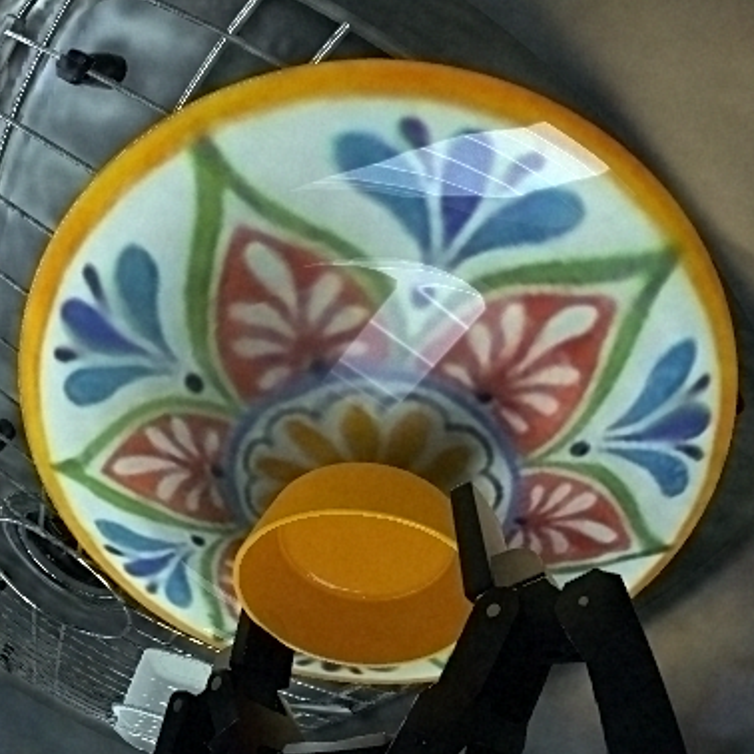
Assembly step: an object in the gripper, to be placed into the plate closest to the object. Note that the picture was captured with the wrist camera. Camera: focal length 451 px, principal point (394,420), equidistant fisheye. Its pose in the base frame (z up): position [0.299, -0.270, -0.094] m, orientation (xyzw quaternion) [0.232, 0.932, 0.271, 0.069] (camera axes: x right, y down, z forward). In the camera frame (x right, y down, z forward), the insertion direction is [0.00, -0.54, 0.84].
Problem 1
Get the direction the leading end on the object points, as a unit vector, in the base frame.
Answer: [-0.01, 0.06, -1.00]
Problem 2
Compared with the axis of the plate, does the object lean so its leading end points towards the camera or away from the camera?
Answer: away
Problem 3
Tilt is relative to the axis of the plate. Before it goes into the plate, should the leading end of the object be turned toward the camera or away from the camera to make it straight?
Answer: toward
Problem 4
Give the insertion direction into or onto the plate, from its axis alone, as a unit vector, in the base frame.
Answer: [0.00, 0.00, -1.00]
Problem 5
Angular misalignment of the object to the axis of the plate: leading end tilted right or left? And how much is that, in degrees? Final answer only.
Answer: right, 2 deg
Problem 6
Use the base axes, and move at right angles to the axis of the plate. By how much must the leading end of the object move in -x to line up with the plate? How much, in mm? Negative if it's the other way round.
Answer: -0.3
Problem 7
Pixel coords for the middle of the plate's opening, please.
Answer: (366,531)
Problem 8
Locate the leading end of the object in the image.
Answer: (366,538)
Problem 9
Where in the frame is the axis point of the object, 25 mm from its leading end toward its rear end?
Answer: (358,596)
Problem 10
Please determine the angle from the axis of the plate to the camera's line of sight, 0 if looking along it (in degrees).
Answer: 47 deg
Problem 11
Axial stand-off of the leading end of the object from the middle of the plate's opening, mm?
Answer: 3.6 mm
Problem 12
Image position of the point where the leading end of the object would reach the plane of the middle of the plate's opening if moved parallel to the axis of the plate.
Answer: (366,530)
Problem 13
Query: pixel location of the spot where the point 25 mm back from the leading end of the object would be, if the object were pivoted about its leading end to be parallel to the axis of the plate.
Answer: (362,599)
